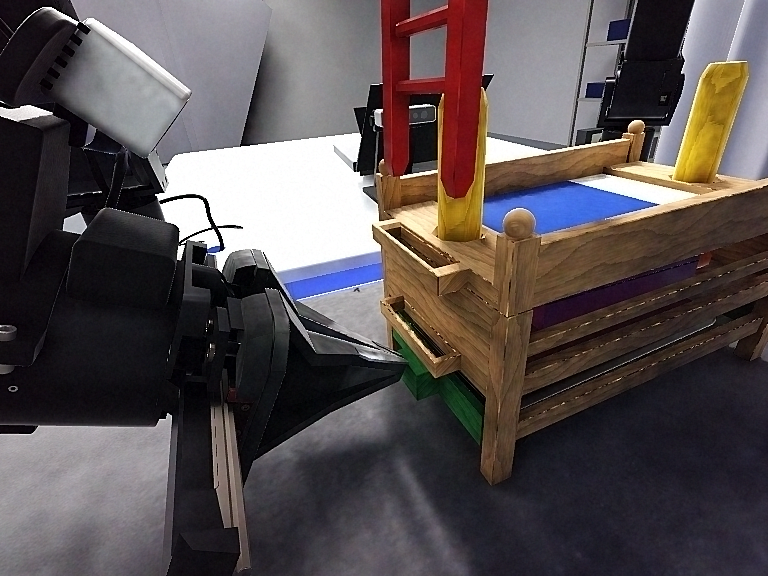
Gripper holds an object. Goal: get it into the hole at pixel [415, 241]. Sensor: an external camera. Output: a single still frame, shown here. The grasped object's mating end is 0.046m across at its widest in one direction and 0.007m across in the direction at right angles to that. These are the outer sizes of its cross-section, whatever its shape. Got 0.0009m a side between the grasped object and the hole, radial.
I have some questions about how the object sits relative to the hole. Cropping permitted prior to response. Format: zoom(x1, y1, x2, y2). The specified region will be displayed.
zoom(180, 0, 640, 460)
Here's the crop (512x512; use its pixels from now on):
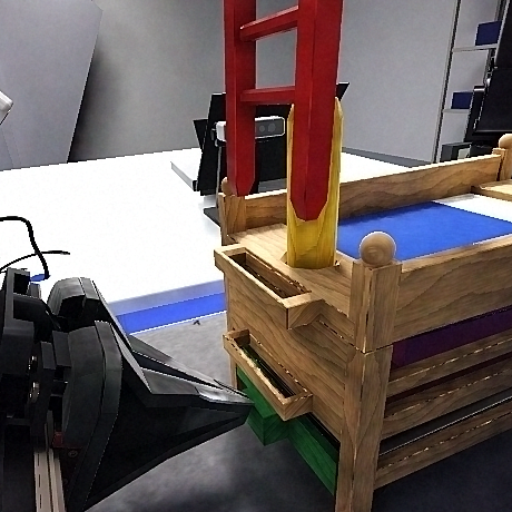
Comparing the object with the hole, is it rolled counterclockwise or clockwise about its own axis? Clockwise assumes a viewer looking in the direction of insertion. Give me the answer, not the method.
counterclockwise
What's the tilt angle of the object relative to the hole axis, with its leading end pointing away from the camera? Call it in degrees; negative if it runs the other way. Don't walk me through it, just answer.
-3
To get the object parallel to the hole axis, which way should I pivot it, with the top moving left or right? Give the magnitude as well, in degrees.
left, 3°
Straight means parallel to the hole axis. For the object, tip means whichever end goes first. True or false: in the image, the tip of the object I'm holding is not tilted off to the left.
False
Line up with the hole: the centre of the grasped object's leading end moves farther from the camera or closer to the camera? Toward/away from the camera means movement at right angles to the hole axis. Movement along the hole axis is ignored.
farther
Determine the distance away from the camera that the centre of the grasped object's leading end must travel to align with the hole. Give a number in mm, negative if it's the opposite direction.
18.2
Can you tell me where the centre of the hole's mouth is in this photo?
(261, 269)
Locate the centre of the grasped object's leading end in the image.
(269, 206)
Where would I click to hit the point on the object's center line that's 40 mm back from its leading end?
(273, 48)
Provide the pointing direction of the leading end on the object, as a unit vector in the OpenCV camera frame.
[0.02, 0.90, 0.44]
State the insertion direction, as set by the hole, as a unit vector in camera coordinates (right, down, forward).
[0.07, 0.87, 0.48]
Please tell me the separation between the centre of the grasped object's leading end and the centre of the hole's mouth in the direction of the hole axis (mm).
27.4 mm
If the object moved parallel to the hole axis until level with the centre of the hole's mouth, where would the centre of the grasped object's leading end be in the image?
(271, 290)
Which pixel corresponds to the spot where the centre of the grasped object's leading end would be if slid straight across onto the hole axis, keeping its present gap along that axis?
(259, 192)
